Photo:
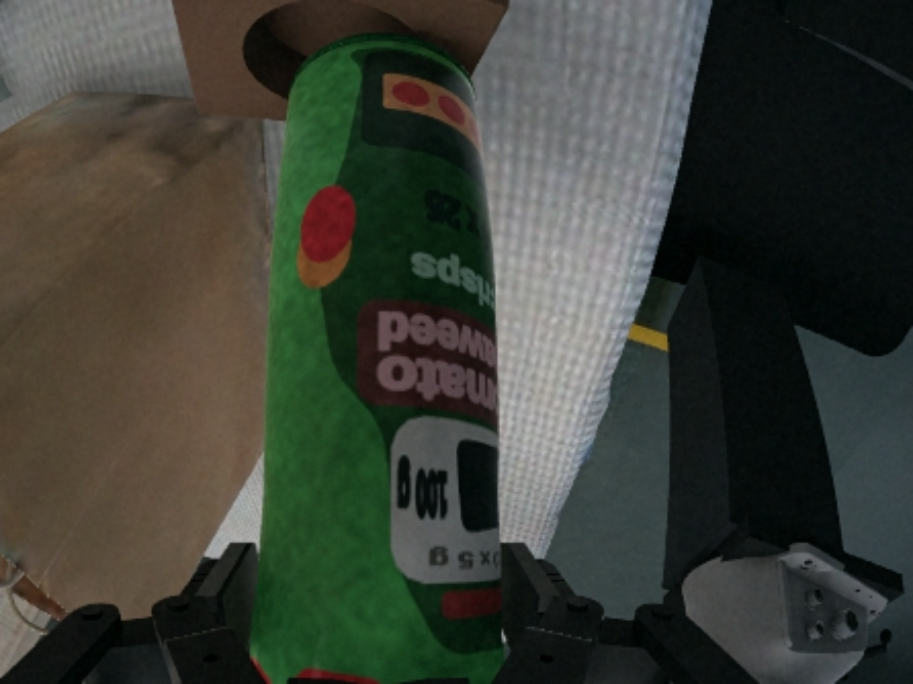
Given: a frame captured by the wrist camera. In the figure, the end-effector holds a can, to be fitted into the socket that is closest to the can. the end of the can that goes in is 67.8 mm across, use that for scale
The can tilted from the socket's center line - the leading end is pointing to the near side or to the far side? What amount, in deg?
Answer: Far side, 9.9°
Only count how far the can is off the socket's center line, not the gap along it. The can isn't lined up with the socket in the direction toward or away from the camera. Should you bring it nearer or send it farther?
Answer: Nearer
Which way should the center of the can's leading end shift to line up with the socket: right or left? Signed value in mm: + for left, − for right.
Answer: 19.5
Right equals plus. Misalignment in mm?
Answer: 19.5 mm
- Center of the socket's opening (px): (335, 62)
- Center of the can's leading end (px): (382, 98)
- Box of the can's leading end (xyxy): [290, 31, 474, 153]
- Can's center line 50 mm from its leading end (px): (381, 199)
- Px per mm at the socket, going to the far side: 1.6
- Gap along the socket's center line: 11.9 mm
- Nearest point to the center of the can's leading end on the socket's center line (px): (330, 84)
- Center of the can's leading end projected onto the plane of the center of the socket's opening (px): (386, 76)
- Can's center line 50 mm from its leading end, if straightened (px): (364, 210)
